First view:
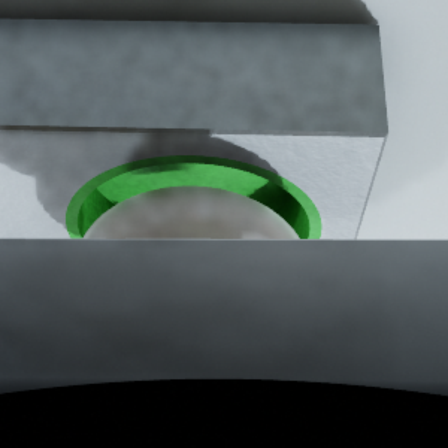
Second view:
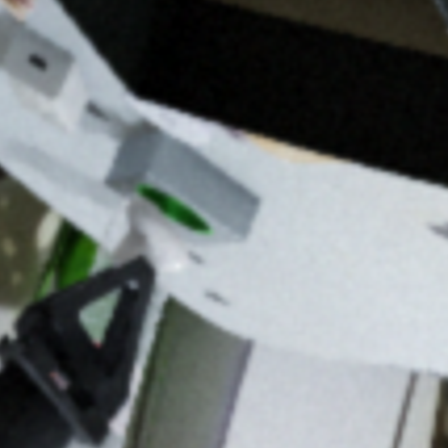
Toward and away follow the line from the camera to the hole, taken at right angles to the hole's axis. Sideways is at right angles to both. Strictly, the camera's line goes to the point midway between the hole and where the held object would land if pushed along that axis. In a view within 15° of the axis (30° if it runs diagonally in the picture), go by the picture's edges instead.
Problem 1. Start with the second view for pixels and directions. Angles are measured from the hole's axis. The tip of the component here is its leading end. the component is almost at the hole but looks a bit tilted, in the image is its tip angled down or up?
its tip is angled down.
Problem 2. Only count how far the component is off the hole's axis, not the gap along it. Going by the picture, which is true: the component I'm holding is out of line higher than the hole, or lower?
higher
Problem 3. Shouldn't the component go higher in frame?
No
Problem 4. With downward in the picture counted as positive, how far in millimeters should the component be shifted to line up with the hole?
+2.9 mm
